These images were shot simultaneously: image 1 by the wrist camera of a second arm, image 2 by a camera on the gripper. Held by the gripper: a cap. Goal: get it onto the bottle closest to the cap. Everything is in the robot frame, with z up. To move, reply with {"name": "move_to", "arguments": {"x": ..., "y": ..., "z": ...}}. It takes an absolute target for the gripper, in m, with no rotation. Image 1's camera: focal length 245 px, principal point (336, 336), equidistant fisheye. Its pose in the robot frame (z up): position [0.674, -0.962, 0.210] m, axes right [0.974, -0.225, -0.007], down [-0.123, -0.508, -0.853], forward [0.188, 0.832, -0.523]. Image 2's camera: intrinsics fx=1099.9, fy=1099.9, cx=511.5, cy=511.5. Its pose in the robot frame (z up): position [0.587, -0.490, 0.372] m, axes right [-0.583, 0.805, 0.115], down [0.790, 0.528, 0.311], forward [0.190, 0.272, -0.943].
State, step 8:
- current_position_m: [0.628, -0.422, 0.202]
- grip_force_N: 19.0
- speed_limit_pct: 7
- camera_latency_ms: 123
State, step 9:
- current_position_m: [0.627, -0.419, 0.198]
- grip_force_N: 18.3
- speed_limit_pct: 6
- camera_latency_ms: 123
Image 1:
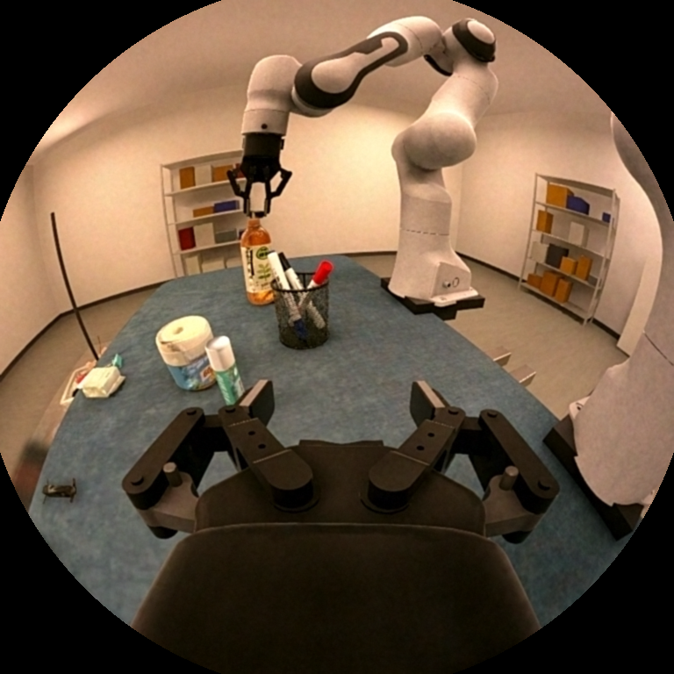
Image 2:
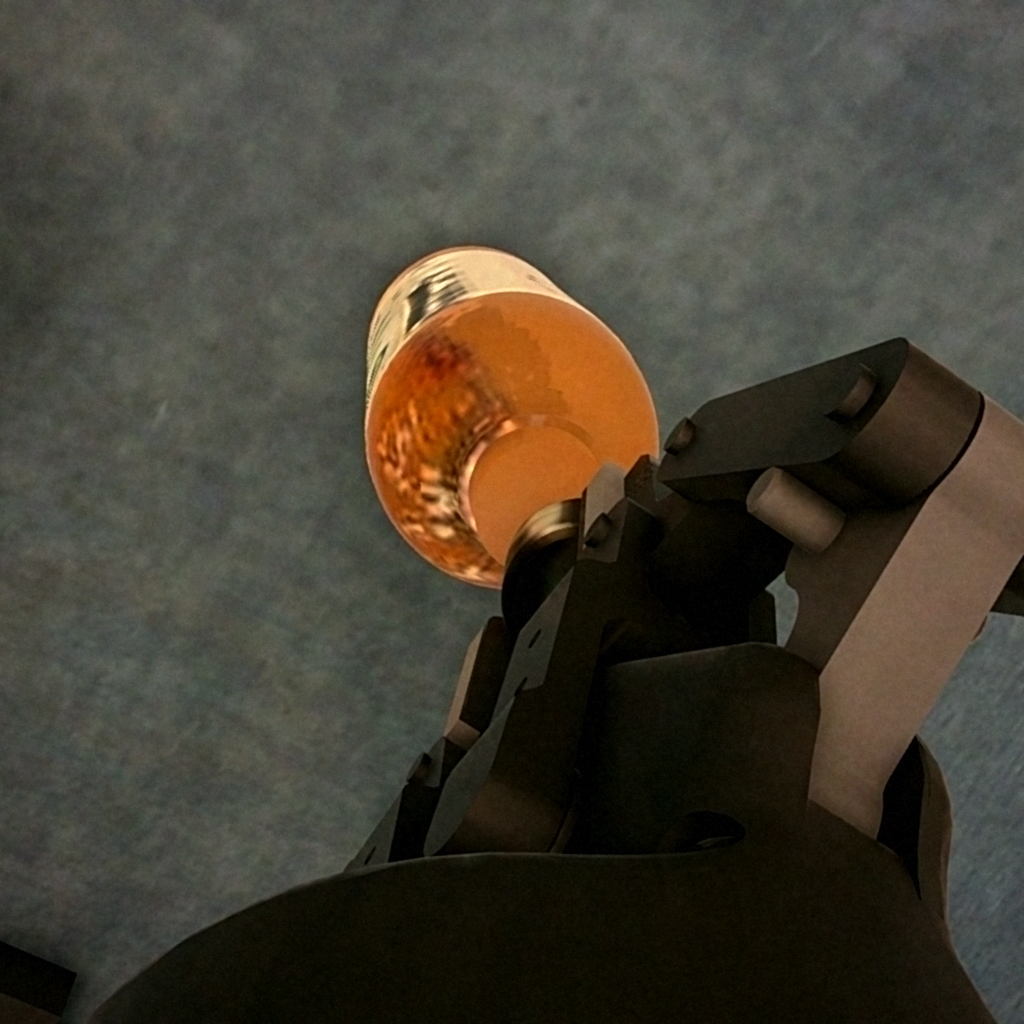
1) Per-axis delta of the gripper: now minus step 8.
[-0.001, 0.003, -0.004]

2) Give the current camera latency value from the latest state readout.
123 ms

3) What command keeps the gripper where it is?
{"name": "move_to", "arguments": {"x": 0.627, "y": -0.419, "z": 0.198}}
